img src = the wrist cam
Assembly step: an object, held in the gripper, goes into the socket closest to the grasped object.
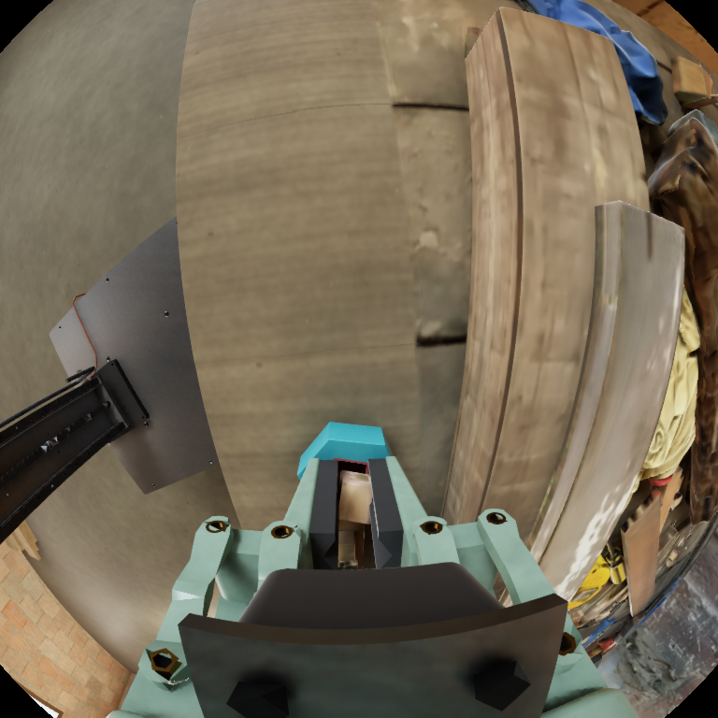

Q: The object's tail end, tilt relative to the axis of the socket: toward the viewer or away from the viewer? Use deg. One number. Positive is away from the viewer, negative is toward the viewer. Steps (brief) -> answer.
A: If it were straight, the object would be seen about 39° from end-on
It's seen about 26° from end-on
Its tail end leans 39 - 26 = 13° toward the viewer, so its leading end points away from the viewer
=> -13
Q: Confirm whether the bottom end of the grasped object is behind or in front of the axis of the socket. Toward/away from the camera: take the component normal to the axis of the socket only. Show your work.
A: Leading end at (354, 491), socket at (350, 481)
Gap along the axis ≈ 2.5 mm
Pushed straight in, it lands at (354, 488)
Its miss has a component of 6.8 px away from the viewer
Scale that way ≈ 1.68 px/mm
Offset = 6.8 / 1.68 = 4.0 mm
=> behind
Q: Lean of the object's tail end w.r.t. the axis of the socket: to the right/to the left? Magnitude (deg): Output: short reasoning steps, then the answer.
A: Leading end at (354, 491)
10 mm back along its center line: (355, 501)
If it were straight, that would be at (355, 505)
The difference has a component of 0.0 px to the left
At about 2.32 px/mm, that's 0.0 / 2.32 = 0.0 mm
Its tail end leans asin(0.0 / 10) = 0° that way
=> 0°
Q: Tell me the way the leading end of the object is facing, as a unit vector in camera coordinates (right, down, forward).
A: [-0.04, -0.05, 1.00]
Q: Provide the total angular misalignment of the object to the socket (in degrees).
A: 12°
